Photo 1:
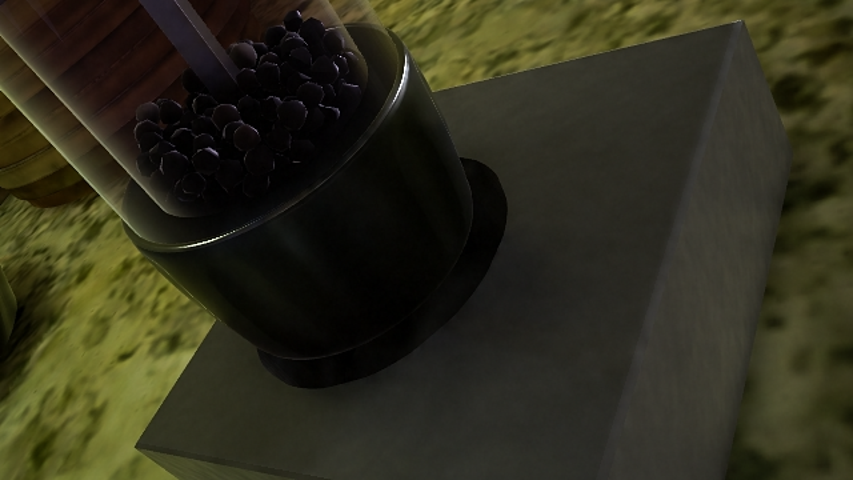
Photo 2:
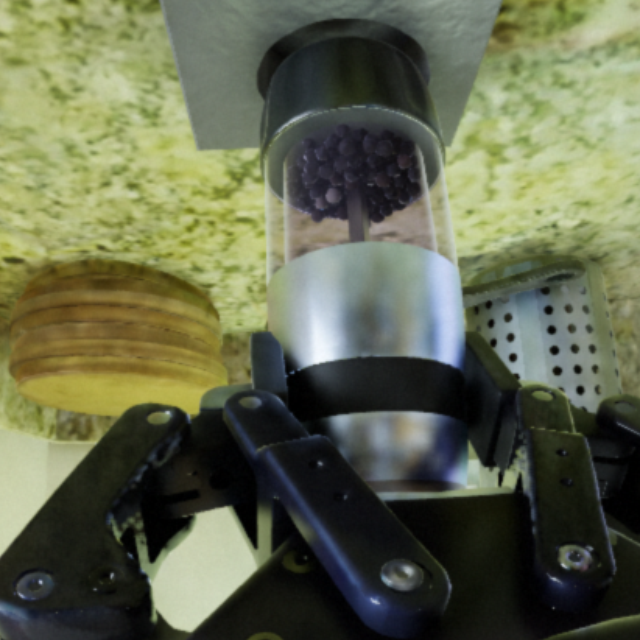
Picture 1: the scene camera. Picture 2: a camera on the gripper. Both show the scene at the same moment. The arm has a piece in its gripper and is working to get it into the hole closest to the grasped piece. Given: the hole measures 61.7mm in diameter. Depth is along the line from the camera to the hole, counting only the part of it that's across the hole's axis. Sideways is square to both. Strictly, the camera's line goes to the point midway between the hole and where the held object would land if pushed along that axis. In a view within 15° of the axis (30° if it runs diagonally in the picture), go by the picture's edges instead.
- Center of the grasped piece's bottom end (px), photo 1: [356, 254]
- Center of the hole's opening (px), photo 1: [374, 261]
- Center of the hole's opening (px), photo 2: [344, 80]
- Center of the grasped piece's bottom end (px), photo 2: [345, 91]
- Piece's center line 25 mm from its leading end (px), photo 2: [351, 143]
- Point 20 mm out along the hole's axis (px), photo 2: [348, 124]
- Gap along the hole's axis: 3 mm
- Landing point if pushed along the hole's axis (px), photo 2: [345, 84]
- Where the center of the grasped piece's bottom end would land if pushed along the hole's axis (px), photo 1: [364, 264]
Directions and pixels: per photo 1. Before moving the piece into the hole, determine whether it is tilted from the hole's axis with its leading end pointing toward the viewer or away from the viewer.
Away
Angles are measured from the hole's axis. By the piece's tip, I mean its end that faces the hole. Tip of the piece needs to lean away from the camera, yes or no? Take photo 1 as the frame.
No
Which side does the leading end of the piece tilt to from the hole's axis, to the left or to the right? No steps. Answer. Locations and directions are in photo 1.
Left
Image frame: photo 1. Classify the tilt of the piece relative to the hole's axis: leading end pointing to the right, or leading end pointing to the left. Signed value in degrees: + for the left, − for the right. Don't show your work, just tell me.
3
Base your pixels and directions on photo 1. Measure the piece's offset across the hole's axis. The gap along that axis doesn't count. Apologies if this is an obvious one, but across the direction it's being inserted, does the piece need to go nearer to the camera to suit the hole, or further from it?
nearer
